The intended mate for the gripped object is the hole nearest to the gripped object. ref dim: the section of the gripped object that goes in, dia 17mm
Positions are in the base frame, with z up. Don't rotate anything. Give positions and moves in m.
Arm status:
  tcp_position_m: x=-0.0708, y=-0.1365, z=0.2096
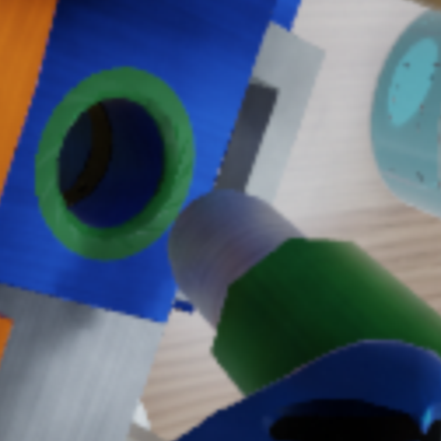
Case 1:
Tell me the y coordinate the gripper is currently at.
-0.1365
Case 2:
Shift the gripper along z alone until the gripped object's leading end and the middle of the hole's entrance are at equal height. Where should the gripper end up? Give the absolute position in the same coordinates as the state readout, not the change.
x=-0.0708, y=-0.1365, z=0.1970
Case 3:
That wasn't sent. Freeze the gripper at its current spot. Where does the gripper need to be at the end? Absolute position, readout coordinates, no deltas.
x=-0.0708, y=-0.1365, z=0.2096
